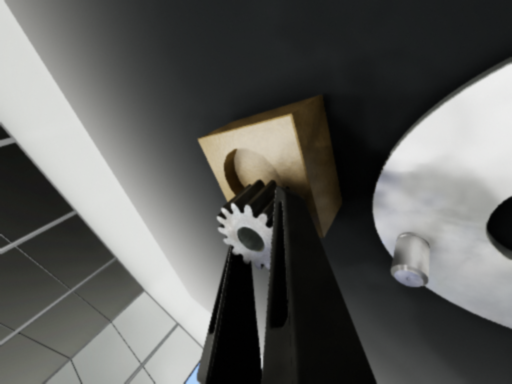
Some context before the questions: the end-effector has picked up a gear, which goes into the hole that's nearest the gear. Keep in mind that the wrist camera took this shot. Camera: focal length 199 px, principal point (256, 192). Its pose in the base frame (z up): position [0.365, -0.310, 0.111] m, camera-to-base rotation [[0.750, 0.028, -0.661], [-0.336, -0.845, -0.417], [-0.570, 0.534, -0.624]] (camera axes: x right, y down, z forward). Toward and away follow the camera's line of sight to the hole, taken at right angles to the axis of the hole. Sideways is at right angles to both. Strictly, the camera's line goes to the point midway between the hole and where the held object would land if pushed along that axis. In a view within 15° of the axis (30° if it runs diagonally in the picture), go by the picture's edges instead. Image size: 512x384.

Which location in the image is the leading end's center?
(273, 211)

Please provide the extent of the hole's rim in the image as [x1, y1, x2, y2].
[224, 148, 284, 212]

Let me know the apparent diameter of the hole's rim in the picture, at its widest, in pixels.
74 px

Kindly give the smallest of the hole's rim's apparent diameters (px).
48 px

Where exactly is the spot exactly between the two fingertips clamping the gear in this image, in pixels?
(261, 214)

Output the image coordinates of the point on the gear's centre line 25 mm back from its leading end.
(250, 239)

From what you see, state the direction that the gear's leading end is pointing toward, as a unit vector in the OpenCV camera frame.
[0.51, -0.48, 0.72]

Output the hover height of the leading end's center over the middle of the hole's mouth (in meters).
0.004 m

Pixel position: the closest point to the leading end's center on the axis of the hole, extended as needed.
(247, 186)

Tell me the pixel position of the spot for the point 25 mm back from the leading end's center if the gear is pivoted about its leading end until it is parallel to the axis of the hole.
(247, 241)

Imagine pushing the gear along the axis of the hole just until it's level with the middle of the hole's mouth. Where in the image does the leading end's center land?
(276, 207)

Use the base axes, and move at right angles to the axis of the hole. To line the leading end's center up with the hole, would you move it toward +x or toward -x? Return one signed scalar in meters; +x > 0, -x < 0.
-0.012

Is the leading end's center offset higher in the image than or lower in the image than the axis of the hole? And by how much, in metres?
lower, 0.021 m

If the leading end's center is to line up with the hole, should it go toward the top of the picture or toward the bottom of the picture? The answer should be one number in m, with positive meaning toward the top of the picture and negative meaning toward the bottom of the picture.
0.021

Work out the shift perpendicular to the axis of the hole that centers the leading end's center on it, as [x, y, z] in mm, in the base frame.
[-12.4, 16.7, 0.0]

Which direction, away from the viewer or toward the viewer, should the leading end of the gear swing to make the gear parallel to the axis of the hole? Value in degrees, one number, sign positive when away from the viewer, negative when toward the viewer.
-7

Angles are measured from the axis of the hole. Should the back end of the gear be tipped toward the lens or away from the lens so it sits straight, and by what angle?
Away from the lens, 7°

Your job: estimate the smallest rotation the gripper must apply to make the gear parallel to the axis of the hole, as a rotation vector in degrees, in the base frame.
[4, -6, 0]

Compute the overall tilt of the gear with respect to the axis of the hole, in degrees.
7°
